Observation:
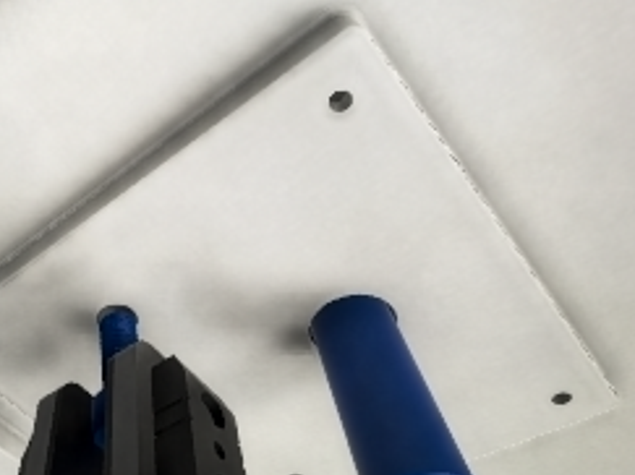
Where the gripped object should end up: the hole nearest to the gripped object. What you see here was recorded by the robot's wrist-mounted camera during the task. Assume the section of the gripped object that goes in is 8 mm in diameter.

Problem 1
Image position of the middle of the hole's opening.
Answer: (117, 320)

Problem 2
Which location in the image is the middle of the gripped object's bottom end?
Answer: (117, 323)

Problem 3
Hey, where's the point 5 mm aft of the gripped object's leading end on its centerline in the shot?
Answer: (119, 341)

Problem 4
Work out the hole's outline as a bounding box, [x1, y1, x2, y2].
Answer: [96, 304, 137, 335]

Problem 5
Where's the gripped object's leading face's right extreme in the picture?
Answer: (136, 323)

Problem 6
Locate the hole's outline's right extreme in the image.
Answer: (137, 321)

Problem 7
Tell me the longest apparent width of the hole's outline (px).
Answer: 40 px

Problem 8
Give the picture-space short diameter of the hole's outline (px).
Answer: 30 px

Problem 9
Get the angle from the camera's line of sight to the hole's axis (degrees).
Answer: 42°

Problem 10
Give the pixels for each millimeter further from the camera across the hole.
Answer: 3.4

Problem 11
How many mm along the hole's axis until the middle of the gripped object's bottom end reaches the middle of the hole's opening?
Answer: 0.9 mm

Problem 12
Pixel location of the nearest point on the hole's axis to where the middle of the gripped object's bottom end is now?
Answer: (116, 323)

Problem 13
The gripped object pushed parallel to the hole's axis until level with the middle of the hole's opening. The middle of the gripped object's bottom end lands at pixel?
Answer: (117, 320)

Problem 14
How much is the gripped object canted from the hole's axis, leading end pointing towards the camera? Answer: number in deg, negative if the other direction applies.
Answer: 6

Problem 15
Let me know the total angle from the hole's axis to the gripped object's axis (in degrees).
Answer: 9°
